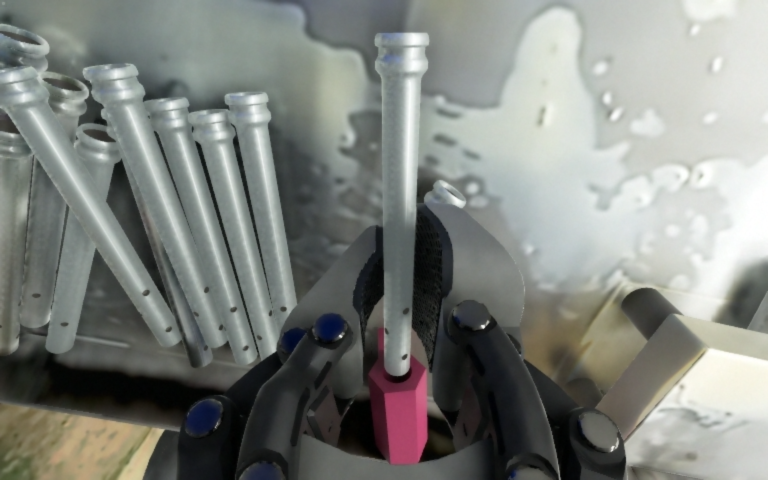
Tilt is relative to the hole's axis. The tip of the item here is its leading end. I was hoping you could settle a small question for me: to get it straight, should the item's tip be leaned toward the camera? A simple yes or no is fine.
Yes
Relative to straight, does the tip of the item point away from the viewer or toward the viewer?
away
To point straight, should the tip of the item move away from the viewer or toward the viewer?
toward
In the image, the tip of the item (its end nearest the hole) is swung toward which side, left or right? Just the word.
left
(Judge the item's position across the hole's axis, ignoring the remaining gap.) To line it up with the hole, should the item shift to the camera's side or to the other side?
the camera's side
